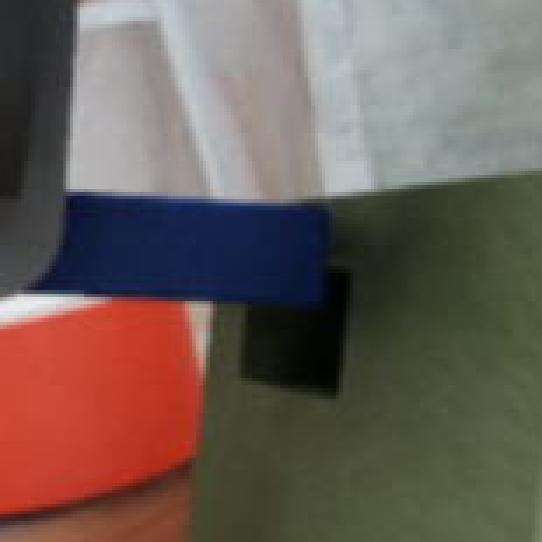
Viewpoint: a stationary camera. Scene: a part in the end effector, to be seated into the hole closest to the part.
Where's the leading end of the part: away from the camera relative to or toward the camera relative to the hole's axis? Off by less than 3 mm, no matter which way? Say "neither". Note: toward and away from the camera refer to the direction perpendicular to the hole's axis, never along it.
neither
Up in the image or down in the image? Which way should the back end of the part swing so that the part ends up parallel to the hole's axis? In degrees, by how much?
up, 5°
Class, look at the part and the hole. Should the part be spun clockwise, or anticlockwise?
anticlockwise
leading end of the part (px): [288, 251]
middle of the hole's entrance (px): [290, 321]
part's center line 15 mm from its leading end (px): [103, 241]
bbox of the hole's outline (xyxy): [238, 253, 353, 401]
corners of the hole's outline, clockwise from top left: [252, 256], [353, 253], [337, 401], [238, 377]
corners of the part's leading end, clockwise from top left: [255, 202], [334, 207], [327, 308], [249, 289]
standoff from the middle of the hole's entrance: 1 mm
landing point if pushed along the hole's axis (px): [298, 253]
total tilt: 5°
